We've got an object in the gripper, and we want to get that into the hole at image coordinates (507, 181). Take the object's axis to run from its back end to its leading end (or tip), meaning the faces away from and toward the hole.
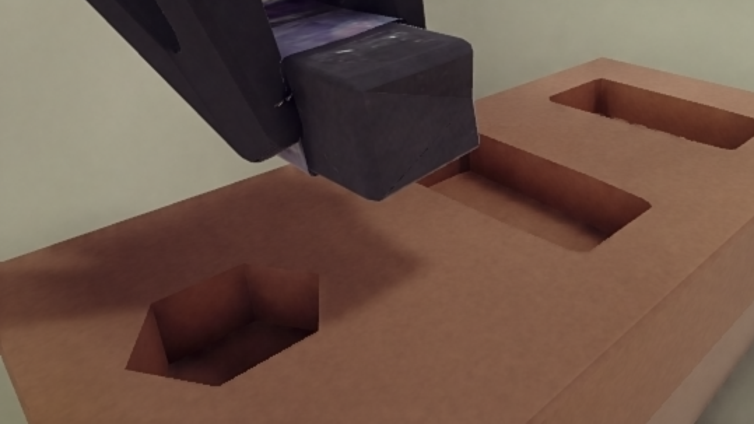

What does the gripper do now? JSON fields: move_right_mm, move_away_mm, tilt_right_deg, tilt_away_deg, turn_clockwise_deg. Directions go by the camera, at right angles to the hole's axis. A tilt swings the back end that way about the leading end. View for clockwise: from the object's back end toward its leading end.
{"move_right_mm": 24.3, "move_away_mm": 10.4, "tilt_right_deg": 5, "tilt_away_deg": 3, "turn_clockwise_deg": 0}

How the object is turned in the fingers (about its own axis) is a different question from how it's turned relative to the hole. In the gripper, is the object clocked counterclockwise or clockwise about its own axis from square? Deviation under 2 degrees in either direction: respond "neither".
neither
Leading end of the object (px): (334, 134)
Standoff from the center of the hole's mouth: 14.6 mm
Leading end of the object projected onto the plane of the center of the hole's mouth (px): (346, 230)
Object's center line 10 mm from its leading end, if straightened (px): (324, 60)
